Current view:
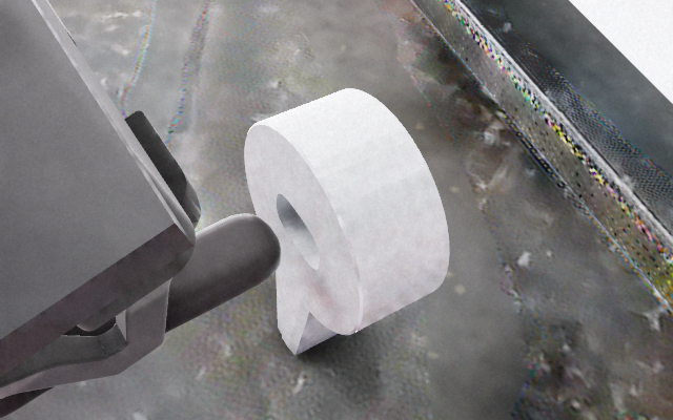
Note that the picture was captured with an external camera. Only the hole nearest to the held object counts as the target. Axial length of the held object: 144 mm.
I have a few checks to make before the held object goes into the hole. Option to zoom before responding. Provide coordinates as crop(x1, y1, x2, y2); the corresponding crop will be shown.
crop(160, 150, 350, 340)
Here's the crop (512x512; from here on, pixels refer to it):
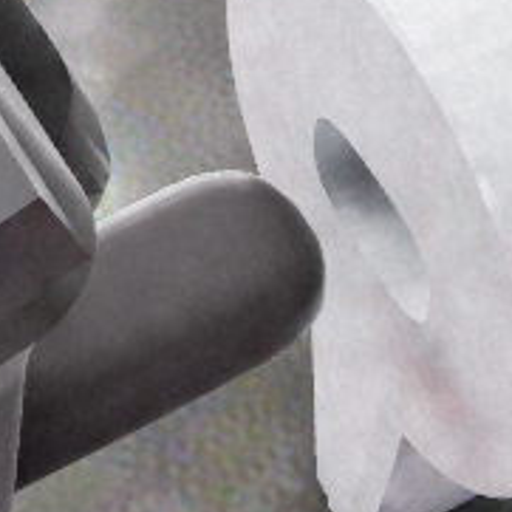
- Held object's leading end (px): [306, 228]
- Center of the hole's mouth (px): [369, 218]
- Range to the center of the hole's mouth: 19.7 cm
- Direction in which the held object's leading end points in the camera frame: [0.83, -0.44, 0.34]
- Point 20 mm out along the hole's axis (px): [178, 304]
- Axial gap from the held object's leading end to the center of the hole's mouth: 5.4 mm
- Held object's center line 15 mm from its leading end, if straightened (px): [162, 292]
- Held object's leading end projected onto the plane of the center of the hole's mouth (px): [355, 206]

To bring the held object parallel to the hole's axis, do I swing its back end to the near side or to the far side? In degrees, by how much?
2° to the near side

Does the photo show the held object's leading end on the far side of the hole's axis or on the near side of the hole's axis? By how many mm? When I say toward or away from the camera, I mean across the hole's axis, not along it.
2.3 mm to the far side

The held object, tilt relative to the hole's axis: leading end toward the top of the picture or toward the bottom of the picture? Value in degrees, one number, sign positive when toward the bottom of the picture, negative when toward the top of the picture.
-3

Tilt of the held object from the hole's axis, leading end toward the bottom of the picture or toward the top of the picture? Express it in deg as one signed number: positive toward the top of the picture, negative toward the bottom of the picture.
3
